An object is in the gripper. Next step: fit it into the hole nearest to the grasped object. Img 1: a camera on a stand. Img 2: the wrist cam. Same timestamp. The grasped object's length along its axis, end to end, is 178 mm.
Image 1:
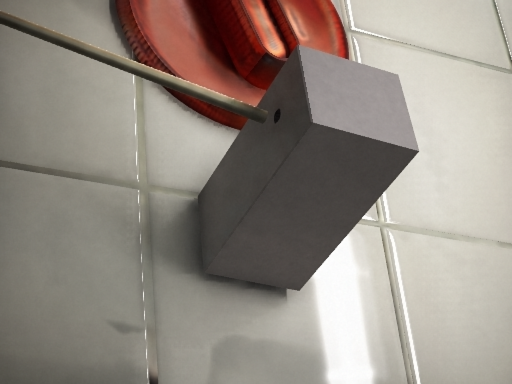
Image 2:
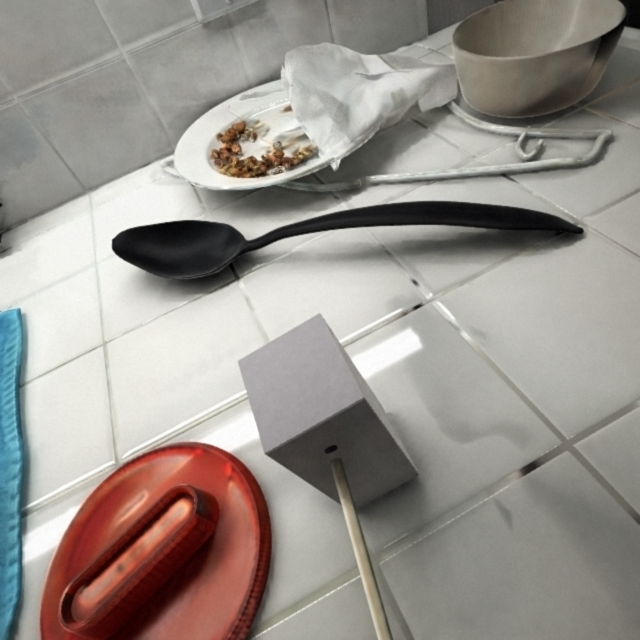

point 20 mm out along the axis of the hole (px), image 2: (352, 502)
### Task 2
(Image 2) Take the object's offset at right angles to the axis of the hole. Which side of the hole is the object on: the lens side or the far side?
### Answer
the far side
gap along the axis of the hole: 0.35 cm
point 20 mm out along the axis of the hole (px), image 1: (225, 102)
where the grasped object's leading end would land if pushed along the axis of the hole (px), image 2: (332, 452)
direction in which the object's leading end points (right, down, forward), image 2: [-0.23, -0.70, 0.68]
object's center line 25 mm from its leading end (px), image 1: (200, 93)
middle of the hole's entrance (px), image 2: (331, 449)
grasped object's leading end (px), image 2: (335, 461)
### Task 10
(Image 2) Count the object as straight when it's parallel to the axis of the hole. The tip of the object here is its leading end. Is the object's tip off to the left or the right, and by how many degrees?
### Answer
The right, 7°
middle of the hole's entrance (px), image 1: (277, 115)
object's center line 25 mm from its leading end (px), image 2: (356, 533)
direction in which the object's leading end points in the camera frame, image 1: [0.89, 0.31, 0.34]
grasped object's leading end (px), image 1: (264, 117)
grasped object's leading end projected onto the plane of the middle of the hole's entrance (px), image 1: (273, 119)
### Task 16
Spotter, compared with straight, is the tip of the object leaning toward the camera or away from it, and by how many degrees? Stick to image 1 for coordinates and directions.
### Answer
Toward the camera, 4°
